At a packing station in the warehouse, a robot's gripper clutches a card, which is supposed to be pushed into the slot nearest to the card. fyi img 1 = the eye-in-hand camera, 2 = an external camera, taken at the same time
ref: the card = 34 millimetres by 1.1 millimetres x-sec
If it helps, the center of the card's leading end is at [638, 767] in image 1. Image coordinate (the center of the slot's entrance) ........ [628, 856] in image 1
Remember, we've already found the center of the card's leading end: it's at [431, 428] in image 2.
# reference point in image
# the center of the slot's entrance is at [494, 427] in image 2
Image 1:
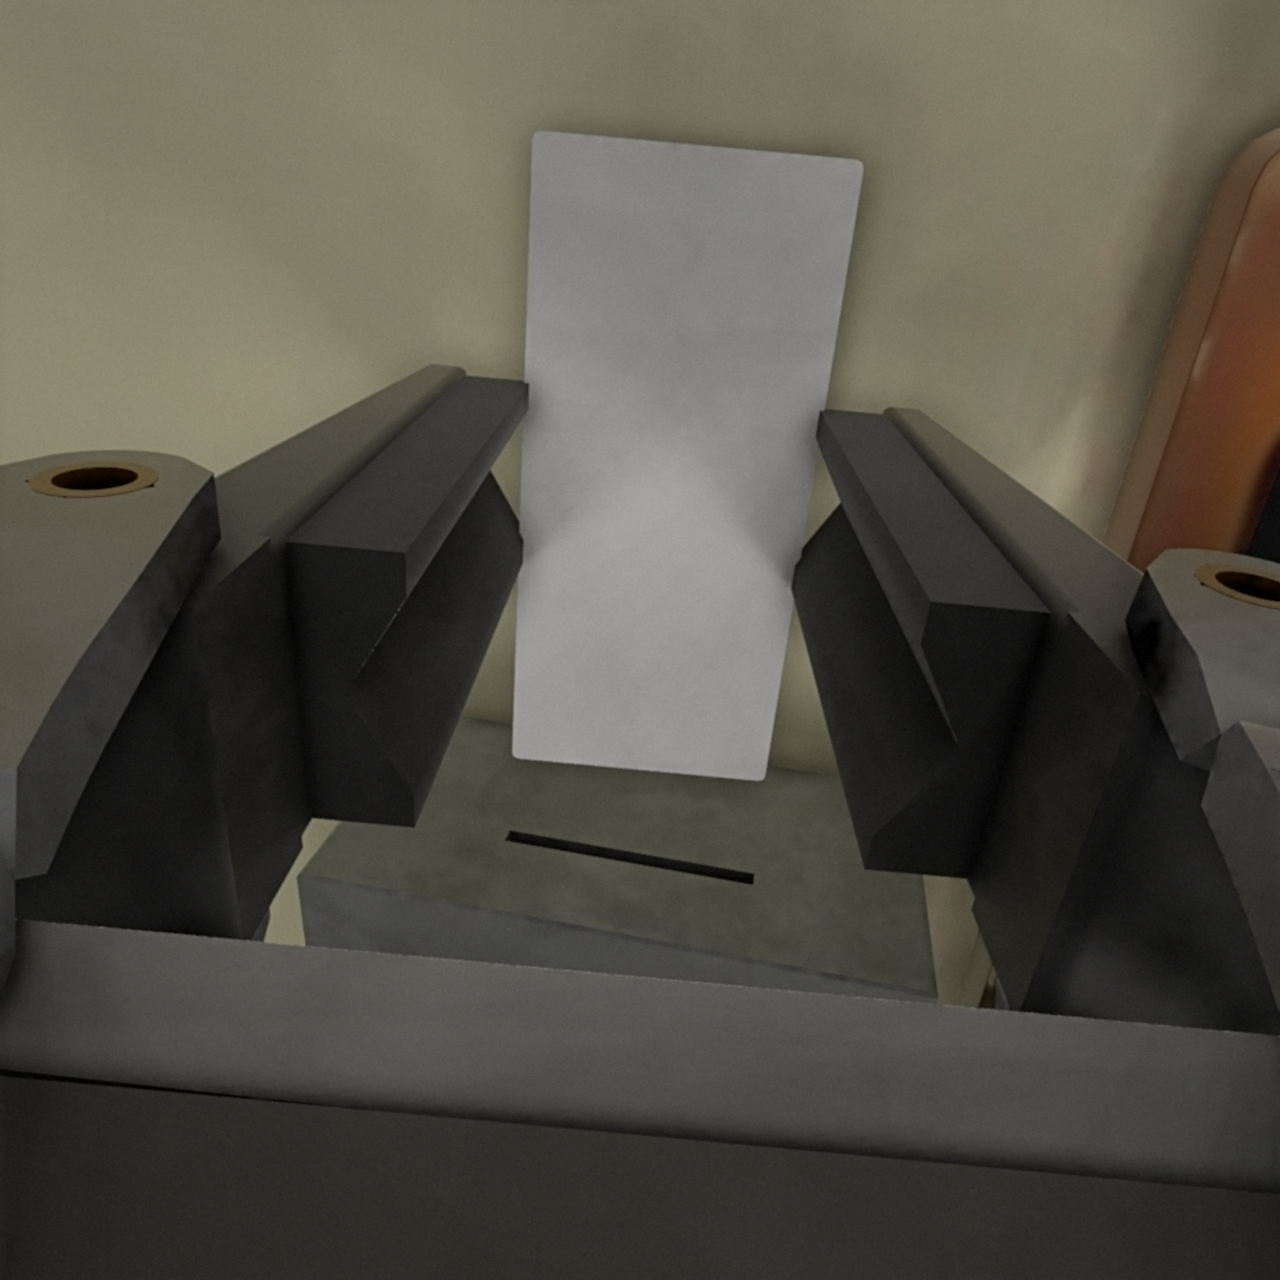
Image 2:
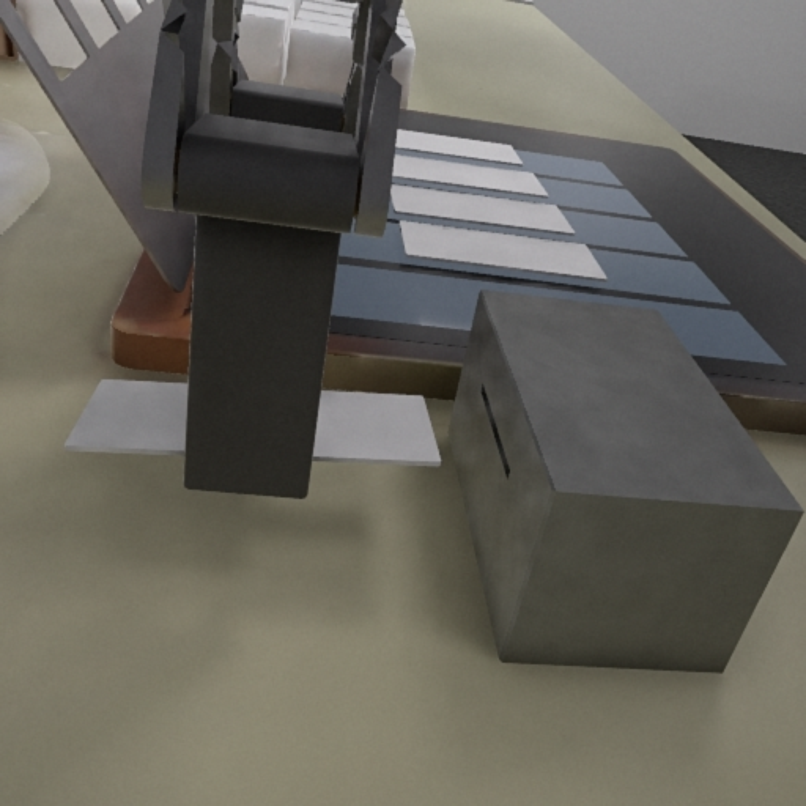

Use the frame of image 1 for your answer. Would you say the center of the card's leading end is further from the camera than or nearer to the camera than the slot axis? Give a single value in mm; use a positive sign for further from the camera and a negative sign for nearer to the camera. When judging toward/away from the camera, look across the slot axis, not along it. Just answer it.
1.7

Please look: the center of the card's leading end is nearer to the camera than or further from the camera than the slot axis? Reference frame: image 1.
further
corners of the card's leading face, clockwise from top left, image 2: [423, 395], [441, 461], [440, 466], [422, 400]
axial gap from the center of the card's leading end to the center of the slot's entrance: 14.0 mm
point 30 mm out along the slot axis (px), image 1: [642, 669]

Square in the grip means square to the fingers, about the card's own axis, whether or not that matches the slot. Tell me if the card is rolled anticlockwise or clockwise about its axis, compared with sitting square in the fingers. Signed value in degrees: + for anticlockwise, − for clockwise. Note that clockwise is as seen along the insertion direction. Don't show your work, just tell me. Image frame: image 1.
0
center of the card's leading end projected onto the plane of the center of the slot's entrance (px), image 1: [631, 849]
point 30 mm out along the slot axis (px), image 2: [360, 415]

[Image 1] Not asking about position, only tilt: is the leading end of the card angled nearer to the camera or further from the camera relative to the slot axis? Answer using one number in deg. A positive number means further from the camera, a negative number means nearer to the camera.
-3
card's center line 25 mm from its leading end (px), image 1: [655, 594]
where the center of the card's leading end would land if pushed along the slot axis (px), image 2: [492, 433]

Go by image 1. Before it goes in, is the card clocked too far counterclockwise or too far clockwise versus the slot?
counterclockwise

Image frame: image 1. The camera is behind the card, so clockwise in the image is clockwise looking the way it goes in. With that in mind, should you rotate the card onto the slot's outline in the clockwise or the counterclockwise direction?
Rotate it in the clockwise direction.

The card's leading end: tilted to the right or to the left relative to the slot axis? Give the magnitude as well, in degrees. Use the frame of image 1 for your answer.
1° left

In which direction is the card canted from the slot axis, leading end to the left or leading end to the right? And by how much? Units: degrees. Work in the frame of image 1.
1° left
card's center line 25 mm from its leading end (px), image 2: [318, 423]

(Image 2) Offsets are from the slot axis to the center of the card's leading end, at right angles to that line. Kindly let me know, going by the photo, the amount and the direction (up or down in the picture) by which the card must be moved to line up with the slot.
Up, 1.4 mm

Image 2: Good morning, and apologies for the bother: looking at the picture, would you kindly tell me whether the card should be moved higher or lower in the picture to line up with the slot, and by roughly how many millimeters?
Higher, by 1.4 mm
